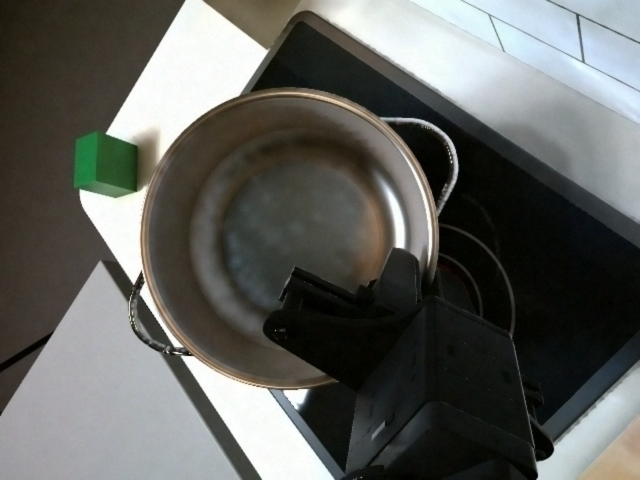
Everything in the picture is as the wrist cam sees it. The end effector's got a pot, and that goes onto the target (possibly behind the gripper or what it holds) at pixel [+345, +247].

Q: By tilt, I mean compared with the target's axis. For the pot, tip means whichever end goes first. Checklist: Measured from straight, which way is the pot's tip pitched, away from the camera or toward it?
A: The tip is pitched 28° away from the camera.
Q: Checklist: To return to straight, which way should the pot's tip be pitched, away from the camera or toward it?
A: The tip should be pitched 28° toward the camera.
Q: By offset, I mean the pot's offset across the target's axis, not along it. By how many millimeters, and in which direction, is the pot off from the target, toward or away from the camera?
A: 3.1 mm away from the camera
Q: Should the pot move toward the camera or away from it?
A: toward
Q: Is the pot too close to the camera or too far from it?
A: Too far
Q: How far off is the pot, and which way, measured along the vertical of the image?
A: 2.4 mm toward the bottom
